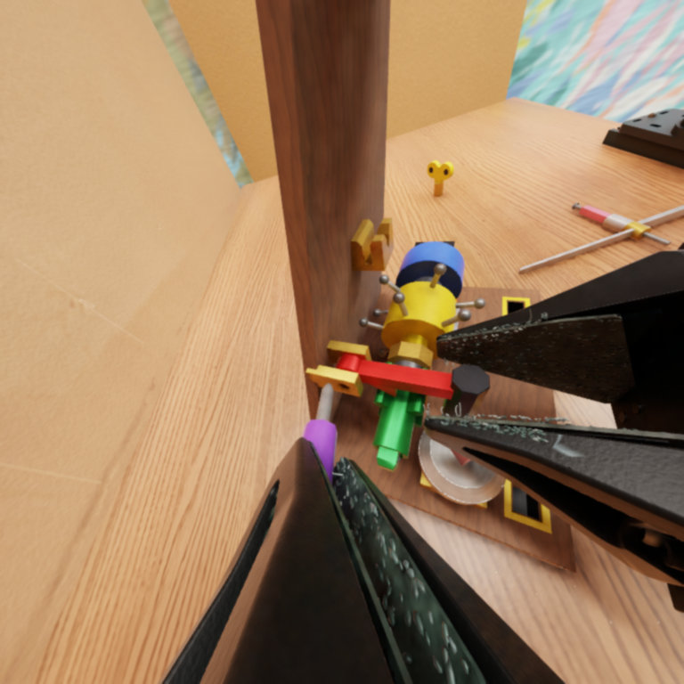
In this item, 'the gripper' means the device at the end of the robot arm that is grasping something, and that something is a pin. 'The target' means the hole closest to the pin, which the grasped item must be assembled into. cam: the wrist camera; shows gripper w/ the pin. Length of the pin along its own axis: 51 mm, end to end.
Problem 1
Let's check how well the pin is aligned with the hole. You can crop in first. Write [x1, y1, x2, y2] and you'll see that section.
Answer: [280, 340, 380, 440]
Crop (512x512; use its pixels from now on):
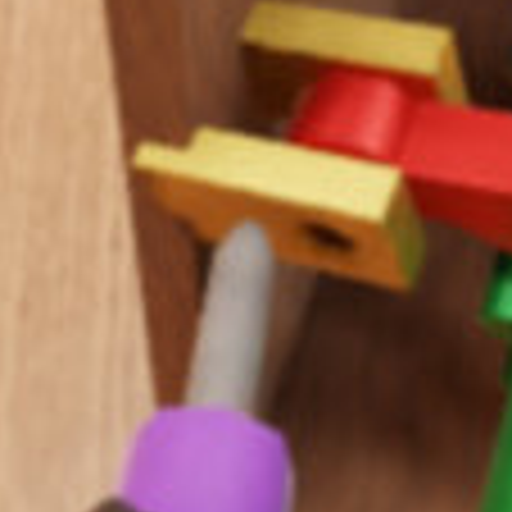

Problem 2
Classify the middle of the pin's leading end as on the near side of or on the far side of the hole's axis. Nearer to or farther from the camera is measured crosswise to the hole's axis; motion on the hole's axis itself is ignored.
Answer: Near side

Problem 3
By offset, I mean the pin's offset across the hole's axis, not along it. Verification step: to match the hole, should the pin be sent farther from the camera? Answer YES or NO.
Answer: YES

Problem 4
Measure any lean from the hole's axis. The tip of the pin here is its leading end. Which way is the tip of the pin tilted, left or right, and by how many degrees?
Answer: Left, 10 degrees

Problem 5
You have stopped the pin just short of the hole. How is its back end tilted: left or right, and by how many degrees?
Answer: Right, 10°

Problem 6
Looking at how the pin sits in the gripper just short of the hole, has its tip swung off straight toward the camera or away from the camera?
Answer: Its tip has swung 24° away from the camera.

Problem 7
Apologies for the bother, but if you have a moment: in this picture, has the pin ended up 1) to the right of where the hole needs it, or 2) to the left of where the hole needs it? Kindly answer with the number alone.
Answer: 2

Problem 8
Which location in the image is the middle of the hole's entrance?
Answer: (324, 241)

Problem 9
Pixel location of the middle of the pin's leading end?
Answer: (250, 229)

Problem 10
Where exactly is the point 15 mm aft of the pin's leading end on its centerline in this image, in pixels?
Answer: (228, 354)

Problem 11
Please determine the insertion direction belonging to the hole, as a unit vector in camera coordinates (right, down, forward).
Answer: [0.34, -0.79, 0.51]

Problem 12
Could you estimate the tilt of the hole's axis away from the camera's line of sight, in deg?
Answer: 70°

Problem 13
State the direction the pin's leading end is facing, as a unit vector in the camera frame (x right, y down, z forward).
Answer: [0.08, -0.58, 0.81]

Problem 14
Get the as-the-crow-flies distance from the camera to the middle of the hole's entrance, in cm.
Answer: 12.2 cm
